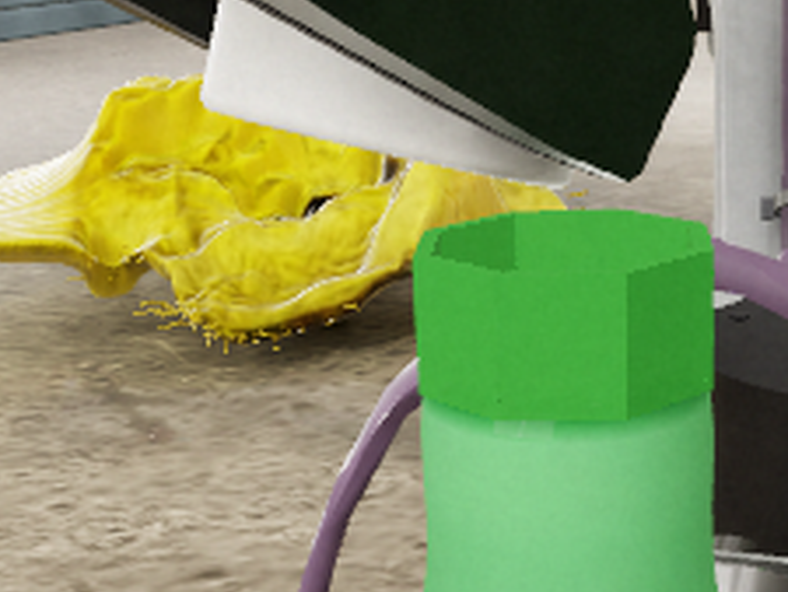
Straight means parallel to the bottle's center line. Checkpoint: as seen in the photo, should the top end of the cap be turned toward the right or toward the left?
left
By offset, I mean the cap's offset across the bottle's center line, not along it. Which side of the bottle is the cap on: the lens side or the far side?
the far side
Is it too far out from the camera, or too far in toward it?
Too far out from the camera, 2.7 mm.
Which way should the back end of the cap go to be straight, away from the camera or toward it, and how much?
Toward the camera, 8 degrees.
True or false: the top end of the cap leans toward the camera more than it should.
False
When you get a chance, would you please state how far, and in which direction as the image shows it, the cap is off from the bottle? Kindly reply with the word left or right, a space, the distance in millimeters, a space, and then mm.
left 13.8 mm
